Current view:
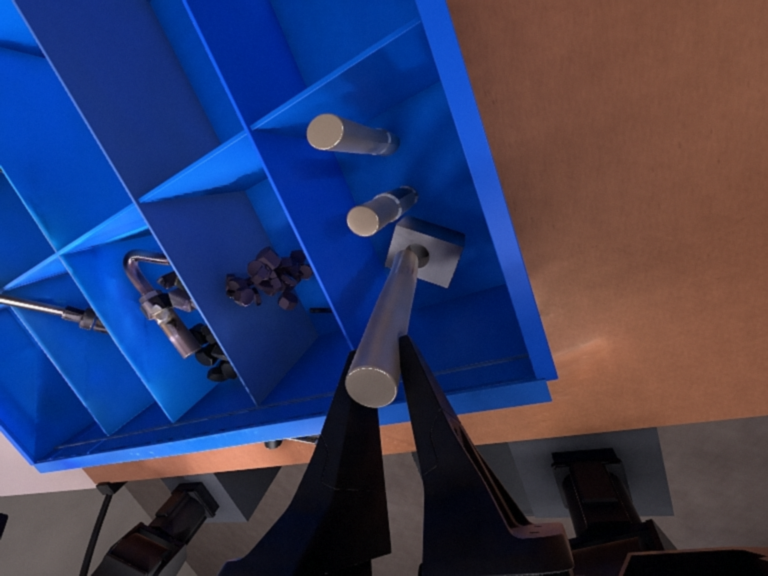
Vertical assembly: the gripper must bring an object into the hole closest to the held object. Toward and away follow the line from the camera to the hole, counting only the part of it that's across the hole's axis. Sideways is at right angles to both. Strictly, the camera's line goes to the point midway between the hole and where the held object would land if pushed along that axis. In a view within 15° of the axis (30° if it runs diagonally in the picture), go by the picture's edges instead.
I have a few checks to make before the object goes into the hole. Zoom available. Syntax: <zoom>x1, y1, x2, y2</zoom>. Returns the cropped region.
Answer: <zoom>350, 210, 450, 310</zoom>
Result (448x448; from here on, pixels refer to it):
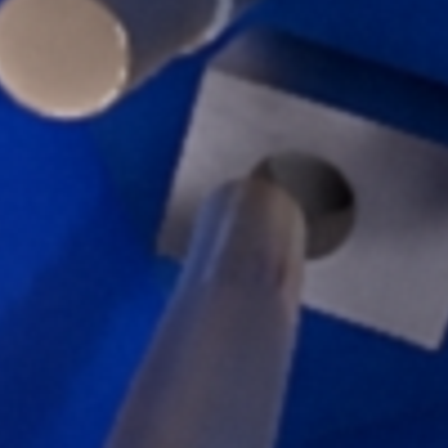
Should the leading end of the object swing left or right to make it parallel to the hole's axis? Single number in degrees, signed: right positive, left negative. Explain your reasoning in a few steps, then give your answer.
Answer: Leading end at (253, 225)
50 mm back along its center line: (220, 341)
If it were straight, that would be at (187, 329)
The difference has a component of 34.4 px right
At about 7.3 px/mm, that's 34.4 / 7.3 = 4.7 mm
Its tail end leans asin(4.7 / 50) = 5° that way, so its leading end points left
Answer: 5
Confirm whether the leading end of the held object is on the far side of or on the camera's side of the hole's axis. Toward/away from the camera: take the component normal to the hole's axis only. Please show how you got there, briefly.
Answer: Leading end at (253, 225), hole at (298, 206)
Gap along the axis ≈ 8.8 mm
Pushed straight in, it lands at (262, 211)
Its miss has a component of 22.4 px away from the camera
Scale that way ≈ 5.49 px/mm
Offset = 22.4 / 5.49 = 4.1 mm
Answer: far side
